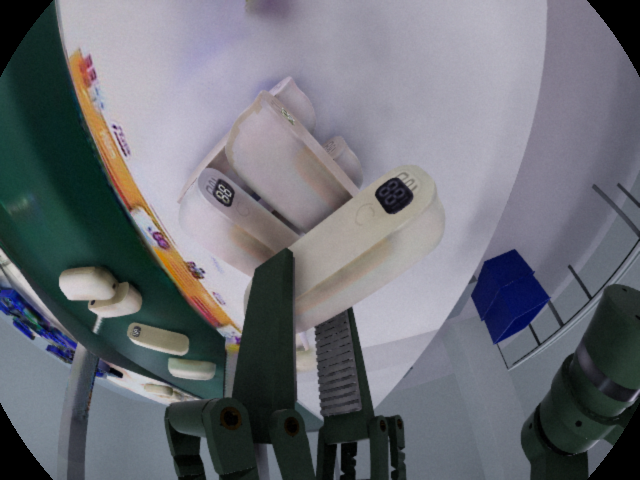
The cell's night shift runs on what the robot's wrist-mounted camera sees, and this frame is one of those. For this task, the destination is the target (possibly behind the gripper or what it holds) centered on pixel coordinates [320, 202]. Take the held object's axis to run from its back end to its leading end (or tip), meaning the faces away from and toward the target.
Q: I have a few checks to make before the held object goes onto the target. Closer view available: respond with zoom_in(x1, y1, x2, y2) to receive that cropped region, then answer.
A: zoom_in(190, 70, 460, 340)
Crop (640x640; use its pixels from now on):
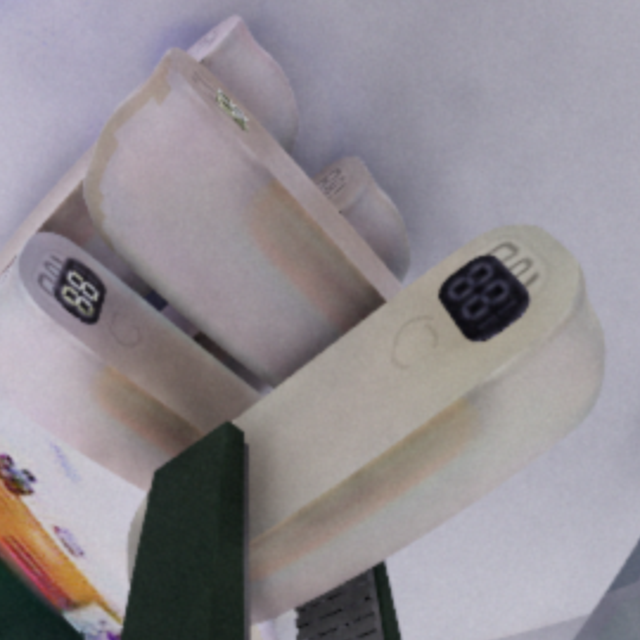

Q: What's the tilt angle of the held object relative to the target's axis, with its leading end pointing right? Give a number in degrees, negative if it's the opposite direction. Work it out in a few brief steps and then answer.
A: Leading end at (338, 402)
30 mm back along its center line: (374, 505)
If it were straight, that would be at (363, 510)
The difference has a component of 11.3 px right
At about 5.3 px/mm, that's 11.3 / 5.3 = 2.1 mm
Its back end leans asin(2.1 / 30) = 4° that way, so its leading end points left
=> -4

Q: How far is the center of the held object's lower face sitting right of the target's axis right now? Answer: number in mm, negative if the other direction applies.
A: +1.7

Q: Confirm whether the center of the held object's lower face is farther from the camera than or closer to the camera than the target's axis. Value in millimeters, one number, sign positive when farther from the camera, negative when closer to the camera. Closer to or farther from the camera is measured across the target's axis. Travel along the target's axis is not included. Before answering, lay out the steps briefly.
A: Leading end at (338, 402), target at (309, 313)
Gap along the axis ≈ 7.3 mm
Pushed straight on, it lands at (333, 380)
Its miss has a component of 70.8 px farther from the camera
Scale that way ≈ 3.51 px/mm
Offset = 70.8 / 3.51 = 20.2 mm
=> +20.2

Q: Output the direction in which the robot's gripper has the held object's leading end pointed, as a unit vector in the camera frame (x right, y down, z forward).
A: [-0.19, -0.65, 0.74]

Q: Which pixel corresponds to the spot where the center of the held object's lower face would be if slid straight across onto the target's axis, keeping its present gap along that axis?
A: (314, 334)
